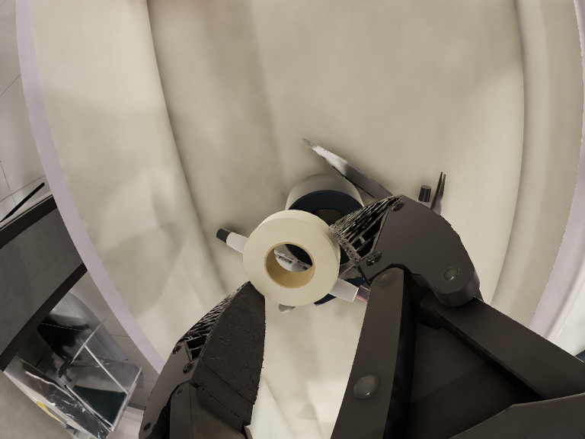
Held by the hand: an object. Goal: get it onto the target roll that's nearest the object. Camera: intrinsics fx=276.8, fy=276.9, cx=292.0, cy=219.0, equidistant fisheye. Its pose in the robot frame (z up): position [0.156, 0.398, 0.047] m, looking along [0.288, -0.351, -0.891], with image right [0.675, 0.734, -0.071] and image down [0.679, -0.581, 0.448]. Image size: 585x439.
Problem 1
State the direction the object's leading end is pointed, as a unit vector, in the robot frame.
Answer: [0.21, -0.02, -0.98]

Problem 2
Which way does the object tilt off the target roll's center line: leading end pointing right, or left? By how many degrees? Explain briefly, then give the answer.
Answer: Leading end at [295, 252]
10 mm back along its center line: [291, 260]
If it were straight, that would be at [294, 263]
The difference has a component of 2.4 px left
At about 2.0 px/mm, that's 2.4 / 2.0 = 1.2 mm
Its tail end leans asin(1.2 / 10) = 7° that way, so its leading end points right
Final answer: Right, 7 deg

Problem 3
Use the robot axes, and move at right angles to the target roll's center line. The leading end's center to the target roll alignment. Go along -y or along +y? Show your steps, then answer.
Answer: Move right ≈ 17.2 mm, along [0.66, 0.75, 0.00]
Move farther from the camera ≈ 0.8 mm, along [0.75, -0.66, 0.00]
y: 17.2 × 0.75 + 0.8 × -0.66 = 12.4 mm
Final answer: +y

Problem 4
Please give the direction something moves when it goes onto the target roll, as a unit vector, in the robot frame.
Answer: [0.00, 0.00, -1.00]

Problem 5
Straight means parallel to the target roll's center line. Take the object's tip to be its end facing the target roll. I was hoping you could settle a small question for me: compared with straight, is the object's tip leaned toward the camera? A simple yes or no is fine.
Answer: No

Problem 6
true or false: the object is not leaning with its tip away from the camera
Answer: false

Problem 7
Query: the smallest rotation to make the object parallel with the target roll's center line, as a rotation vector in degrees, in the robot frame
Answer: [1, 12, 0]

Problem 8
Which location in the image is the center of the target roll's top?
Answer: [326, 232]

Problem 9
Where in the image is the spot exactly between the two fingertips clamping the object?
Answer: [295, 258]

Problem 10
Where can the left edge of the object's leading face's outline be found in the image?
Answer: [252, 249]

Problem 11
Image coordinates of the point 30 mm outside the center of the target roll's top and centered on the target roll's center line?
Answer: [328, 261]

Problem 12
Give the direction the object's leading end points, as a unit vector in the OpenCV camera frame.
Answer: [0.19, -0.28, 0.94]

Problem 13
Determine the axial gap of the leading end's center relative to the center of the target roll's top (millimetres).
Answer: 23.5 mm

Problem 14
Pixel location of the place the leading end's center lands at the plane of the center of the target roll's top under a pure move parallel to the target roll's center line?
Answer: [297, 231]
